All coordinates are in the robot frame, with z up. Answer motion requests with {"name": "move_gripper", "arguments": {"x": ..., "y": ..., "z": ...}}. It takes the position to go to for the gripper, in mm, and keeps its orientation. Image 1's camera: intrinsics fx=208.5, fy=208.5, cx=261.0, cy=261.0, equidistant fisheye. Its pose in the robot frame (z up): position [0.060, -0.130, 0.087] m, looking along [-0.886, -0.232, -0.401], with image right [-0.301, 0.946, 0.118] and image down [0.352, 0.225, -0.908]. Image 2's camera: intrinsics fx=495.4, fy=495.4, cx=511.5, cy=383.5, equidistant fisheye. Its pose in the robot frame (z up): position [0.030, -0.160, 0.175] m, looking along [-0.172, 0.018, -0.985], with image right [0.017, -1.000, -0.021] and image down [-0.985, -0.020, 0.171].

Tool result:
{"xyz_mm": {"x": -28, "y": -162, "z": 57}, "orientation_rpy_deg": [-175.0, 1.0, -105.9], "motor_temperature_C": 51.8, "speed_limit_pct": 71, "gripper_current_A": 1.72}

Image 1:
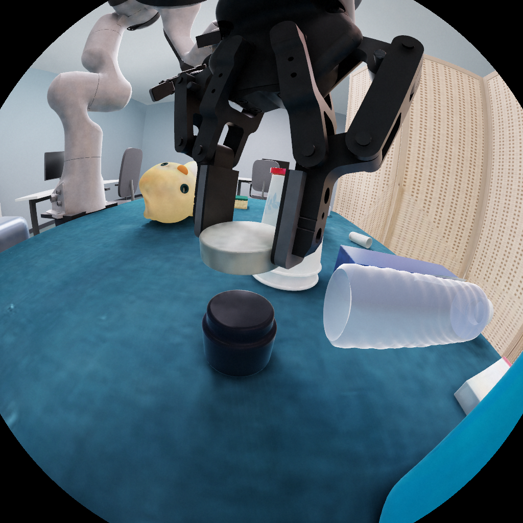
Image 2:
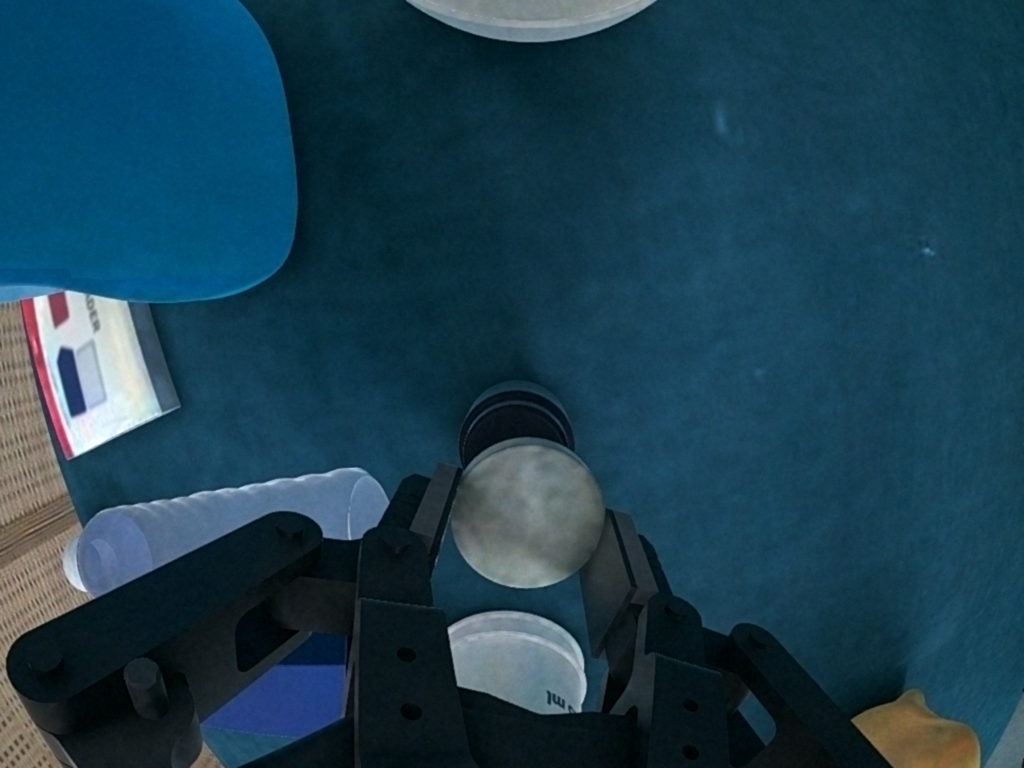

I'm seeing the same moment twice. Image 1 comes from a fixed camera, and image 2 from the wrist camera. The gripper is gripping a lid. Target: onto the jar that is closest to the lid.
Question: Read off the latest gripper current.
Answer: 1.72 A
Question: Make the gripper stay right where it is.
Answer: {"name": "move_gripper", "arguments": {"x": -28, "y": -162, "z": 57}}
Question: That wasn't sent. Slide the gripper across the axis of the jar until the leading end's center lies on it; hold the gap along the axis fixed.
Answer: {"name": "move_gripper", "arguments": {"x": -22, "y": -159, "z": 57}}
